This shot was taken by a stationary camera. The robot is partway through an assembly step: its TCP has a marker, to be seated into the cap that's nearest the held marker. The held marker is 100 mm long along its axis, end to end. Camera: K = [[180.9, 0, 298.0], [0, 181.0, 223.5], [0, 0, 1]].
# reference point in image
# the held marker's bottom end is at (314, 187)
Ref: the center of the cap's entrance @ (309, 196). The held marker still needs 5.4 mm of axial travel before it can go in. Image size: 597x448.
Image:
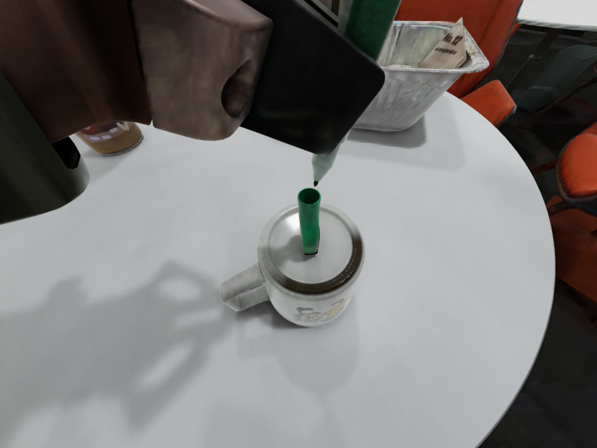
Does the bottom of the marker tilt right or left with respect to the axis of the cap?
left

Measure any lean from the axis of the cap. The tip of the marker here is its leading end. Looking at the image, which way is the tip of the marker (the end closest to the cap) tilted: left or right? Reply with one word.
left

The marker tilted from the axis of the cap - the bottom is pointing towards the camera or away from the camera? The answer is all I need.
away

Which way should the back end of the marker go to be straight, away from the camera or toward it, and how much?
Away from the camera, 2.1 degrees.

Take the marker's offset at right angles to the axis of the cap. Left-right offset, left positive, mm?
-2 mm

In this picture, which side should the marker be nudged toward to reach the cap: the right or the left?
It should be nudged toward the left.

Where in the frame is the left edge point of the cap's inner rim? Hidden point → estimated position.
(298, 195)

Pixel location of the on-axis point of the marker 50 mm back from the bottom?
(367, 14)

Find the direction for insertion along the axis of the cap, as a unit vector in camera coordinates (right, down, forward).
[0.04, 0.53, 0.84]

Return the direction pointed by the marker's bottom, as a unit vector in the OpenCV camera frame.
[-0.13, 0.49, 0.86]

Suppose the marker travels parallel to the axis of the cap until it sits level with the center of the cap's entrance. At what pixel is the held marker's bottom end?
(314, 195)
